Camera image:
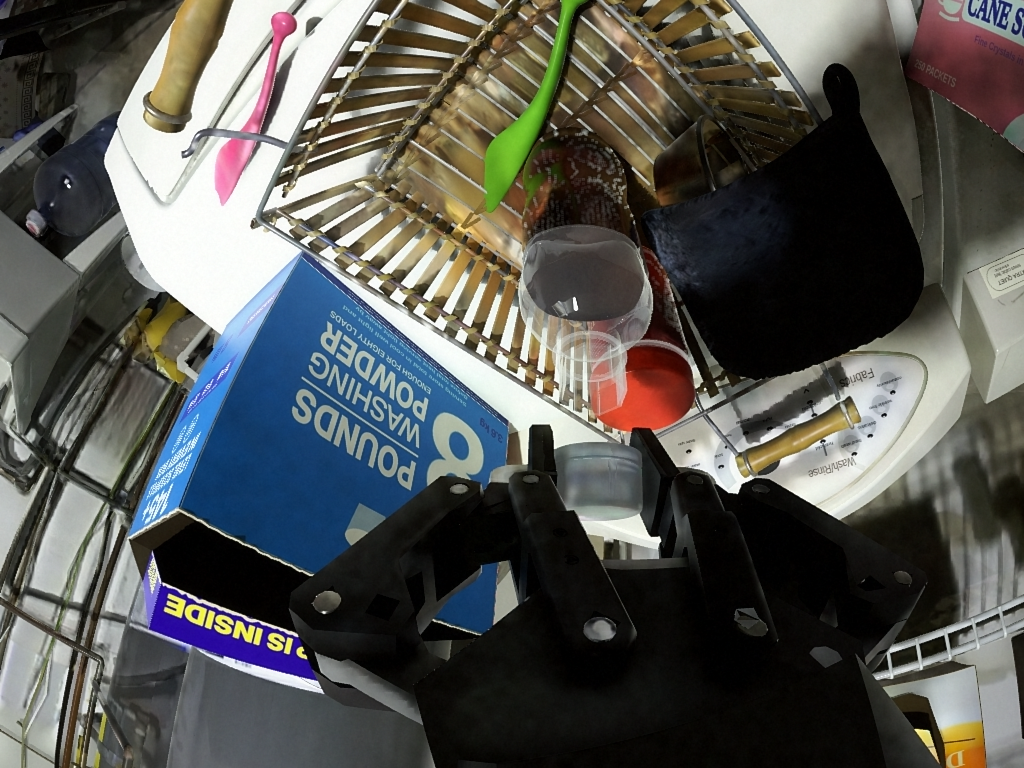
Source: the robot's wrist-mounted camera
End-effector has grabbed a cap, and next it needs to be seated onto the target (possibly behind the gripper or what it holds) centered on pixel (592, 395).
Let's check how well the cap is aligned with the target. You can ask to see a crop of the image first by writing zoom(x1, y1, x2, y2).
zoom(490, 350, 730, 590)
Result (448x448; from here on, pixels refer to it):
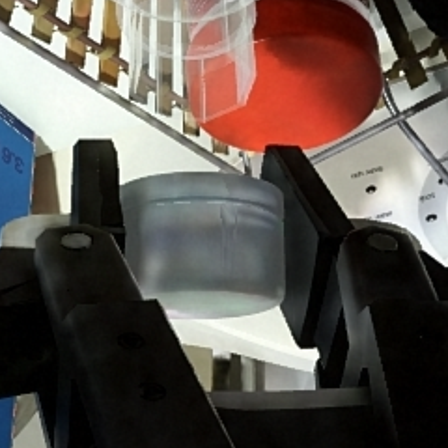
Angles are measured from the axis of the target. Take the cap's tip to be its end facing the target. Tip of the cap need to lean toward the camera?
No
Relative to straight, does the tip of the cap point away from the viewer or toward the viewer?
toward
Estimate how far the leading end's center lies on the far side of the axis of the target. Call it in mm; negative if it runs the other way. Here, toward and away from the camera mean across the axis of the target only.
-7.1
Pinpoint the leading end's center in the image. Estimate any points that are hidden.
(195, 199)
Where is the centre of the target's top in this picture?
(191, 85)
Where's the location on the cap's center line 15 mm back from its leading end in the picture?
(196, 282)
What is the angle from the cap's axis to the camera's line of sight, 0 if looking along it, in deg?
73°
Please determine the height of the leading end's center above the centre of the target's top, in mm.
31.3 mm
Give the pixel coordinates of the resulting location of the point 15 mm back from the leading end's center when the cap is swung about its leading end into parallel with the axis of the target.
(196, 275)
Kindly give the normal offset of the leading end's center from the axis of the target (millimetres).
7.1 mm
